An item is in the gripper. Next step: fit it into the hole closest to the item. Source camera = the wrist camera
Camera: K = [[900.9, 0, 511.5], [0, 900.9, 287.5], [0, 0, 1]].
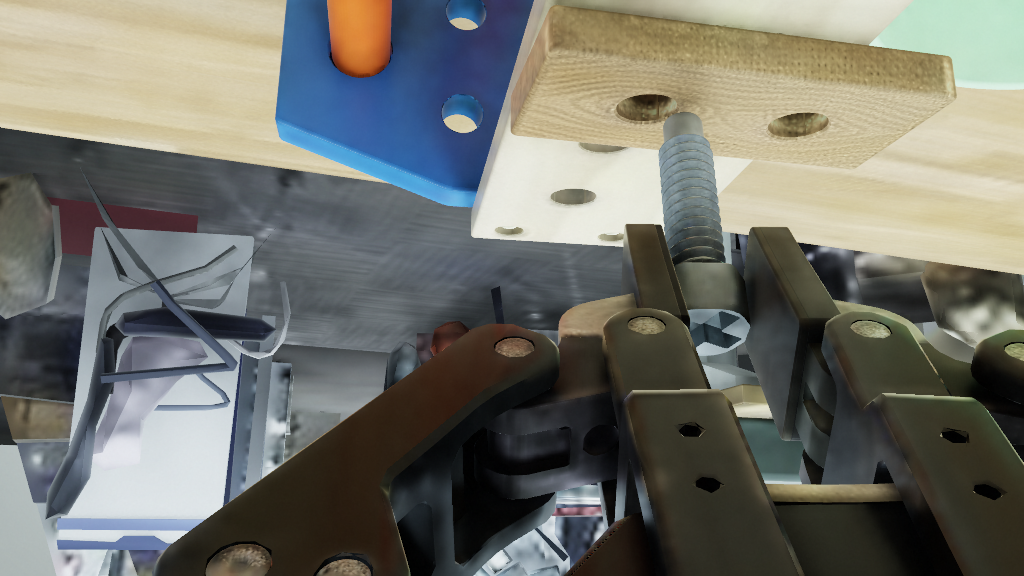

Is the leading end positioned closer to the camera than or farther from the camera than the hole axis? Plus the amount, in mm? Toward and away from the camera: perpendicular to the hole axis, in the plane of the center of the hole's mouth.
closer, 0.6 mm
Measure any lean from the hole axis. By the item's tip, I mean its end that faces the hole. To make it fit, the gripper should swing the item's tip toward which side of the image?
Right
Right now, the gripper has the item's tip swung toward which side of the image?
Left
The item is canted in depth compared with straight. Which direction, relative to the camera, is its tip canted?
Away from the camera
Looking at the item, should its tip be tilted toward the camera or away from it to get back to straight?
toward
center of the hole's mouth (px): x=646, y=109
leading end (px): x=682, y=124
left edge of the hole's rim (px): x=616, y=111
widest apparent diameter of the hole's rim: 61 px
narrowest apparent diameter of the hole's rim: 27 px
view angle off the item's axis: 47°
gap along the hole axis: 4.4 mm
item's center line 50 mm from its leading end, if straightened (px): x=691, y=352
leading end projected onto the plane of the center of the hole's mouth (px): x=681, y=105
